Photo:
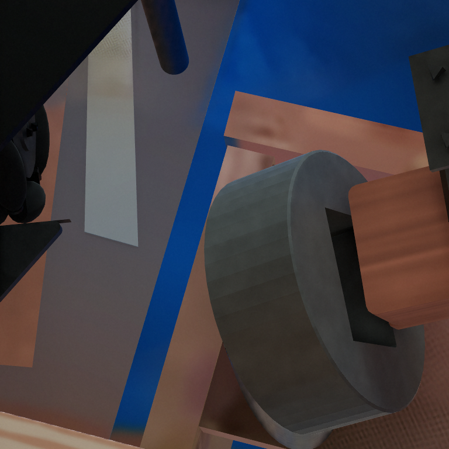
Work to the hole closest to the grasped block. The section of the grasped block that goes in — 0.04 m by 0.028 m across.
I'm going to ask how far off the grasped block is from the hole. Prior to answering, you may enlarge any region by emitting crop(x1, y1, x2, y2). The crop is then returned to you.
crop(169, 110, 449, 390)
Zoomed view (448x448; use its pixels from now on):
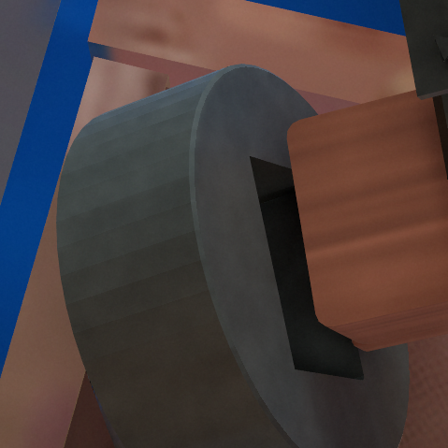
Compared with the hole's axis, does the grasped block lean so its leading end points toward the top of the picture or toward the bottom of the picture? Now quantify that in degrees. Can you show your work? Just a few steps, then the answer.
Leading end at (324, 240)
20 mm back along its center line: (425, 216)
If it were straight, that would be at (418, 209)
The difference has a component of 8.4 px toward the bottom of the picture
At about 5.37 px/mm, that's 8.4 / 5.37 = 1.6 mm
Its rear end leans asin(1.6 / 20) = 5° that way, so its leading end points toward the top of the picture
Final answer: up, 5 degrees
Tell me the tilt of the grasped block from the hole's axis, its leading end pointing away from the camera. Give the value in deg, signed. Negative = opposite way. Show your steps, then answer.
If it were straight, the grasped block would be seen about 66° from end-on
It's seen about 74° from end-on
Its rear end leans 74 - 66 = 8° further from the camera, so its leading end points nearer to the camera
Final answer: -8
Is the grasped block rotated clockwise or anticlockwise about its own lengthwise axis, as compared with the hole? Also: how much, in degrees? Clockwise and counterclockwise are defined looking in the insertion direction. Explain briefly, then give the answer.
Across its leading end, its midline runs from (308, 141) to (341, 342)
Matched to the hole, that would run from (307, 140) to (343, 342)
So it's rolled about 2° clockwise
Final answer: clockwise, 2 degrees
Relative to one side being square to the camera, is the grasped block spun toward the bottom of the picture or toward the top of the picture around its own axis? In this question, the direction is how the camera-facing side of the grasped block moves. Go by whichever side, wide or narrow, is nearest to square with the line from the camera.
up
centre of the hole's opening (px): (308, 269)
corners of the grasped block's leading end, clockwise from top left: (284, 123), (330, 157), (364, 353), (318, 330)
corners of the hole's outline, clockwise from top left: (249, 155), (320, 177), (365, 380), (294, 369)
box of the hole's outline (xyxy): [249, 155, 365, 380]
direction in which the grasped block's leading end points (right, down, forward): [-0.91, 0.23, 0.35]
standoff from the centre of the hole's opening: 4.9 mm
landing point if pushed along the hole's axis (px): (302, 247)
